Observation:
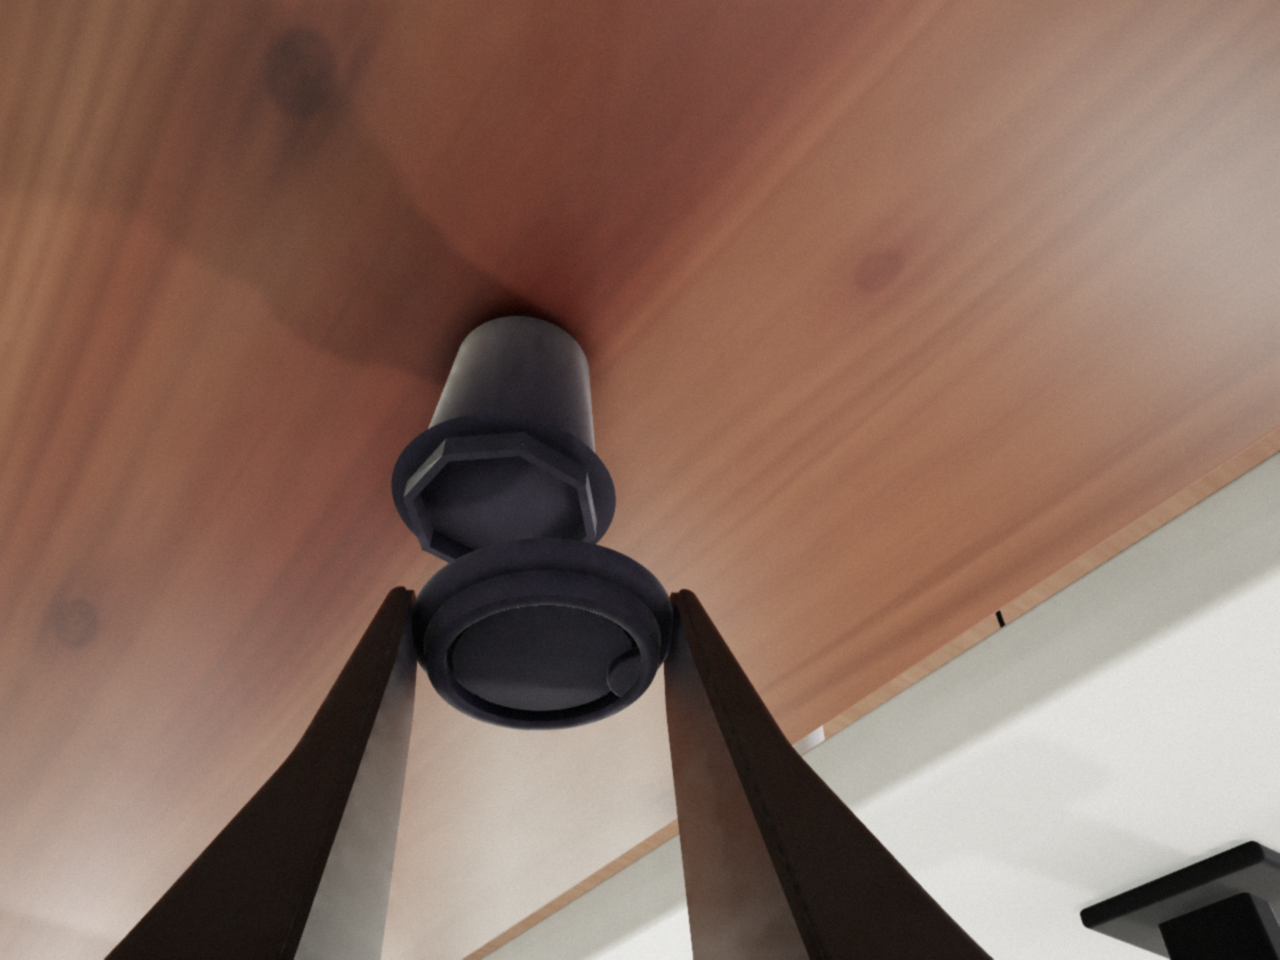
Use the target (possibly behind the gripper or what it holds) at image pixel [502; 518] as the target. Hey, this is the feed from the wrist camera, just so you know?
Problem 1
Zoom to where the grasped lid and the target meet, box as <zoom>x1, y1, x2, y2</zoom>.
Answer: <zoom>280, 270, 800, 790</zoom>
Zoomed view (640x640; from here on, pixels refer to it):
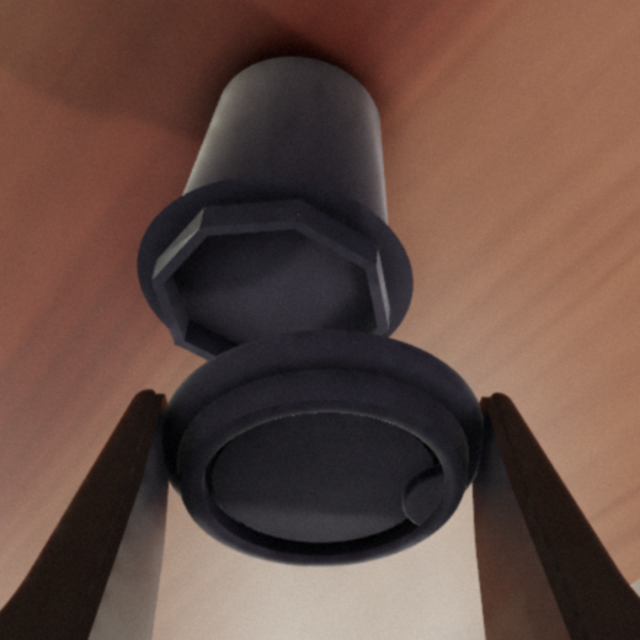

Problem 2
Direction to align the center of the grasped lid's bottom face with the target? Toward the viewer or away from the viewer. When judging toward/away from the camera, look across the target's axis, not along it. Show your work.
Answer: Leading end at (324, 437), target at (273, 306)
Gap along the axis ≈ 22.7 mm
Pushed straight on, it lands at (337, 293)
Its miss has a component of 19.2 px toward the viewer
Scale that way ≈ 5.49 px/mm
Offset = 19.2 / 5.49 = 3.5 mm
=> away

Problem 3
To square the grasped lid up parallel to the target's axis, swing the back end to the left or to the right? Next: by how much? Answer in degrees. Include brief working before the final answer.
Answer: Leading end at (324, 437)
10 mm back along its center line: (324, 512)
If it were straight, that would be at (317, 512)
The difference has a component of 7.0 px to the right
At about 9.42 px/mm, that's 7.0 / 9.42 = 0.7 mm
Its back end leans asin(0.7 / 10) = 4° that way, so its leading end points to the left
=> 4° left

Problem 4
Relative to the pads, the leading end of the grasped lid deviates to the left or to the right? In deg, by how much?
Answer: 0°
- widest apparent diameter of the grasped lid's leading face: 324 px
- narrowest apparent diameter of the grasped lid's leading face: 199 px
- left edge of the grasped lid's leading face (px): (160, 430)
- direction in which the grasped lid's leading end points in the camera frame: [-0.07, -0.69, 0.72]
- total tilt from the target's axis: 4°
